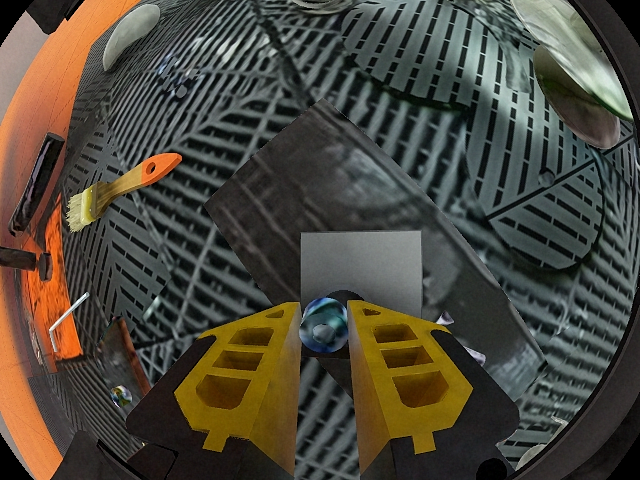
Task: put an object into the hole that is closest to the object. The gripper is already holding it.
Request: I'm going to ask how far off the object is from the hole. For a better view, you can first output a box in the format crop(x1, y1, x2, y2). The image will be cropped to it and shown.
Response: crop(260, 220, 410, 370)
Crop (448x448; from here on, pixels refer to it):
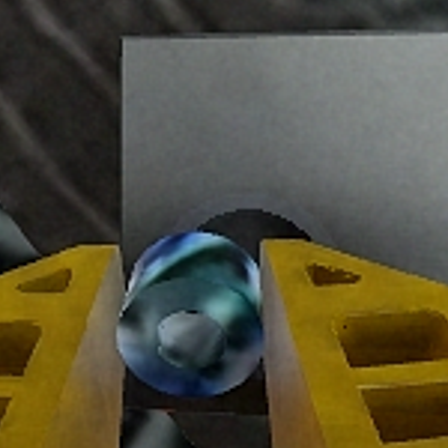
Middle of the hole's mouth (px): (248, 287)
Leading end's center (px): (196, 286)
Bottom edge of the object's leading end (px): (198, 340)
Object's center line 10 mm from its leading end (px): (192, 327)
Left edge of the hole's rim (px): (169, 285)
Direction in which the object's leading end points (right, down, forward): [0.08, -0.24, 0.97]
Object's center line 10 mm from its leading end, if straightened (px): (184, 302)
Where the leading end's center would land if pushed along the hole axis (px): (205, 275)
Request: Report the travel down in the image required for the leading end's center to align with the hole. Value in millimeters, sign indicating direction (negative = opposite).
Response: 1.7
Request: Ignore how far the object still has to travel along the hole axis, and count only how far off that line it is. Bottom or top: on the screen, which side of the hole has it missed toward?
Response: top
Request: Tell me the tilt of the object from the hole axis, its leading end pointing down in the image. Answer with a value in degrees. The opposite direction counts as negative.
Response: -19
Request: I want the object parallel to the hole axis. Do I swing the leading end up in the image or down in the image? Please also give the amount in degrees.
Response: Down, 19 degrees
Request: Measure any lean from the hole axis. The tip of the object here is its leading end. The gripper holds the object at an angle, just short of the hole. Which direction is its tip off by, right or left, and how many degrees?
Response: Left, 5 degrees
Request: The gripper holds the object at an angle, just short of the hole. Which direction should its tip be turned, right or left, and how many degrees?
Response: Right, 5 degrees
